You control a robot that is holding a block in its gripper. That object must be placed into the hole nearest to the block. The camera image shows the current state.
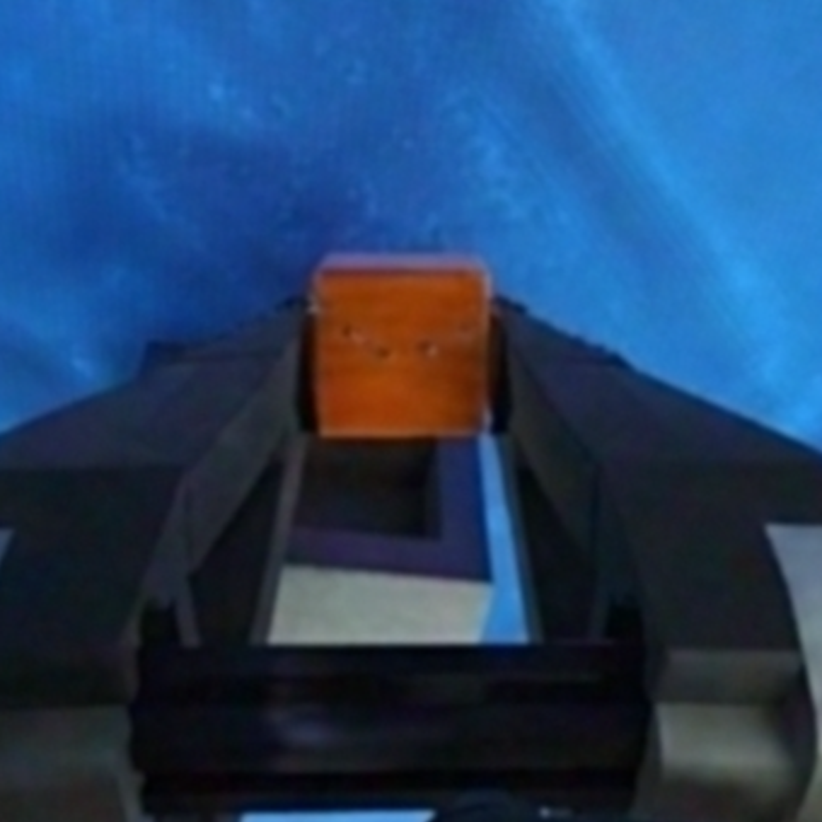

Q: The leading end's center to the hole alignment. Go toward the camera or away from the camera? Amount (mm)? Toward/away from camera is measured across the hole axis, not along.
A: Away, 7.0 mm
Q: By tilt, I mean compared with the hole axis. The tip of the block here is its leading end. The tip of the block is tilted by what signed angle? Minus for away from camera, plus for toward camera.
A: +25°
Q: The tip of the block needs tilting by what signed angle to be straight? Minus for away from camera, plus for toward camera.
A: -25°
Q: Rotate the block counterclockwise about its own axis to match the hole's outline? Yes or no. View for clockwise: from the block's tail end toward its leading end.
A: Yes
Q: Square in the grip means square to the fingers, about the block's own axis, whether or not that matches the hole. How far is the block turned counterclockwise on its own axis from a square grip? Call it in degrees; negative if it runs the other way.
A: 0
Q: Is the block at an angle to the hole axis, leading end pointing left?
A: No
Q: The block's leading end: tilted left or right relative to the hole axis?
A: Right
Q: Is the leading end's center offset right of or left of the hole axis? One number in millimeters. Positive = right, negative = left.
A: +3.9
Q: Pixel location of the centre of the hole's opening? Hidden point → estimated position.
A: [365, 477]
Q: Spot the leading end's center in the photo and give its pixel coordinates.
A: [401, 415]
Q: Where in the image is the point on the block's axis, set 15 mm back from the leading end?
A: [401, 322]
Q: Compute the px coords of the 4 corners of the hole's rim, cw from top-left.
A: [294, 419], [437, 435], [442, 541], [281, 525]
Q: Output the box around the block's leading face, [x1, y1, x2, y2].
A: [314, 397, 487, 437]
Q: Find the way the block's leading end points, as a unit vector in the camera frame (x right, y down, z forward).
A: [-0.01, 0.99, 0.15]
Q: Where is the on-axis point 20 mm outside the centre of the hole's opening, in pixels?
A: [382, 389]
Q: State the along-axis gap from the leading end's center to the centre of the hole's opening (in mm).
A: 21.1 mm
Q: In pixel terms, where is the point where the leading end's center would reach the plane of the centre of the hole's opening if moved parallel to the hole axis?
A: [381, 509]
